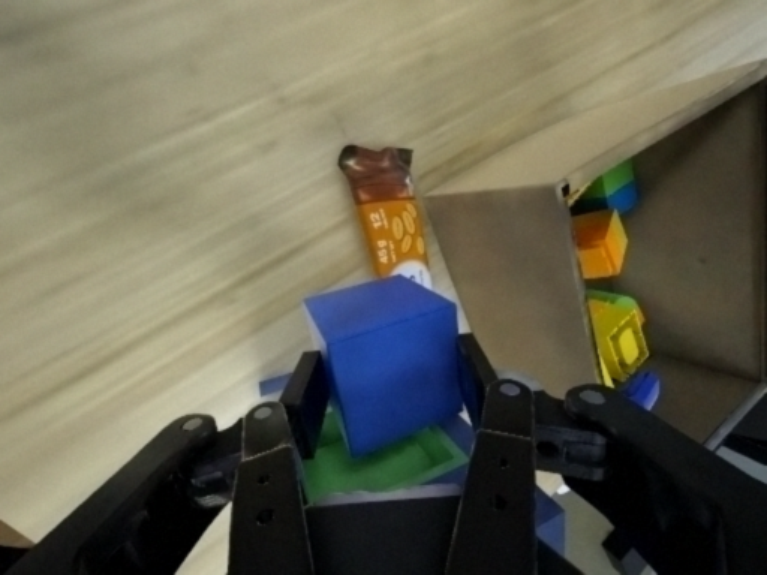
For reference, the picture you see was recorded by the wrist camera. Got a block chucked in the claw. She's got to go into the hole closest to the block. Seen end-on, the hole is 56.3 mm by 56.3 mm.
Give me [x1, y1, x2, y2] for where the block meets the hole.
[230, 155, 650, 575]
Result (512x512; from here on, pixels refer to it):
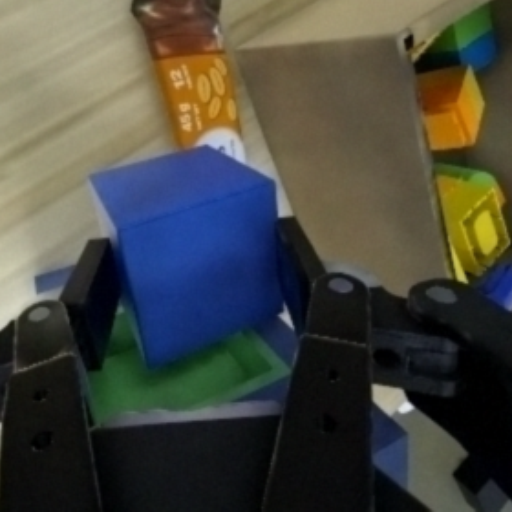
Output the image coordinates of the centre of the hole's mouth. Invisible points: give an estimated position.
(160,347)
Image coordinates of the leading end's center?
(191,298)
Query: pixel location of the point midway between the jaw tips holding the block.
(195,247)
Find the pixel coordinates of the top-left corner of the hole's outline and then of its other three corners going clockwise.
(70,330), (200,285), (274,368), (95,450)
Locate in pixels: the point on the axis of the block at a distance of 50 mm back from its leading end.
(172,179)
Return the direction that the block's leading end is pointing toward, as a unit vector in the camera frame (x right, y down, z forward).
[0.14, 0.93, 0.33]
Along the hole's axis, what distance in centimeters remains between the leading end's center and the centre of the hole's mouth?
0.75 cm
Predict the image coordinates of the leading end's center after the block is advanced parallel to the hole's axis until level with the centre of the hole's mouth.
(194,314)
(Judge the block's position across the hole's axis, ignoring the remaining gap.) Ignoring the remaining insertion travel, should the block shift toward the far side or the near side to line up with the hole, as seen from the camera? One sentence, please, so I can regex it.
It should shift toward the near side.
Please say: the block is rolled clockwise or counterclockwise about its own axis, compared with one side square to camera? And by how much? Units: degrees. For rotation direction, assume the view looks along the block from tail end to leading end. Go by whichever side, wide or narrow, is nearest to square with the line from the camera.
counterclockwise, 17°
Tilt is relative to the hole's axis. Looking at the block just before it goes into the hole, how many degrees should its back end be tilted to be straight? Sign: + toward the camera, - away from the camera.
-5°
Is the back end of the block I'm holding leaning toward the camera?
Yes.
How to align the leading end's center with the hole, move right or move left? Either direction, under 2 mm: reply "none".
left
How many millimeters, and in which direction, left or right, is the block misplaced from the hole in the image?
14.0 mm, right
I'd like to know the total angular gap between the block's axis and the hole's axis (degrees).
5°
